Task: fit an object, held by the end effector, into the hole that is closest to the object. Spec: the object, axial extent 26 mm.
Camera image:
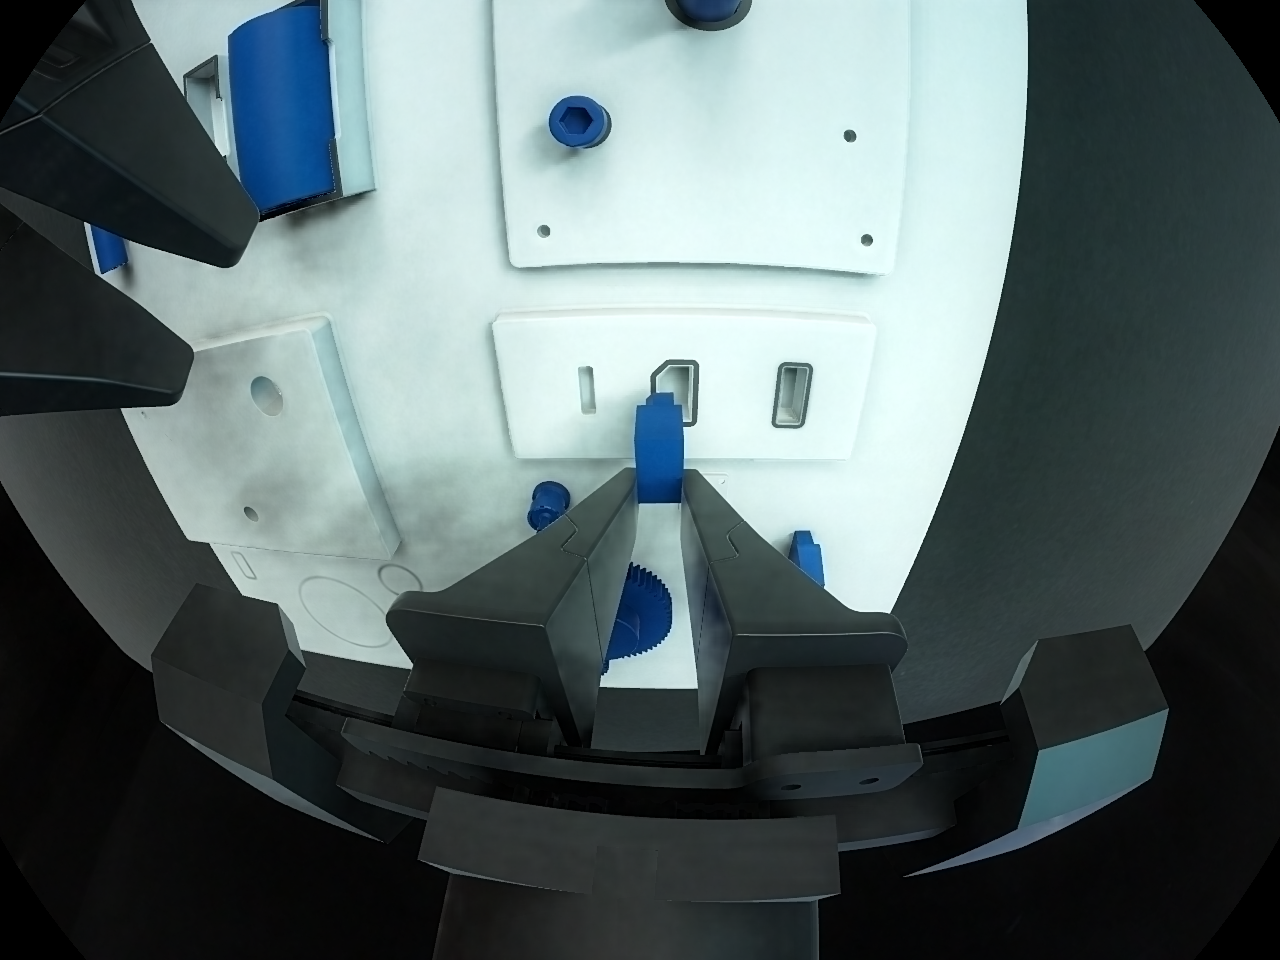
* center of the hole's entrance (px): [674, 394]
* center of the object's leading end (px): [660, 416]
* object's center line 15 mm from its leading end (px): [660, 446]
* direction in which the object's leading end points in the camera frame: [0.03, -0.65, 0.76]
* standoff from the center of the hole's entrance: 9 mm
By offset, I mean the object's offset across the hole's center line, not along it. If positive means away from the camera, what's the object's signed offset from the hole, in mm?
+3 mm
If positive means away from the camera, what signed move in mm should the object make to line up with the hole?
-3 mm
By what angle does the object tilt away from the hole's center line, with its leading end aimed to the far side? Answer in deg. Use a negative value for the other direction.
-4.5
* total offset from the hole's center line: 5 mm
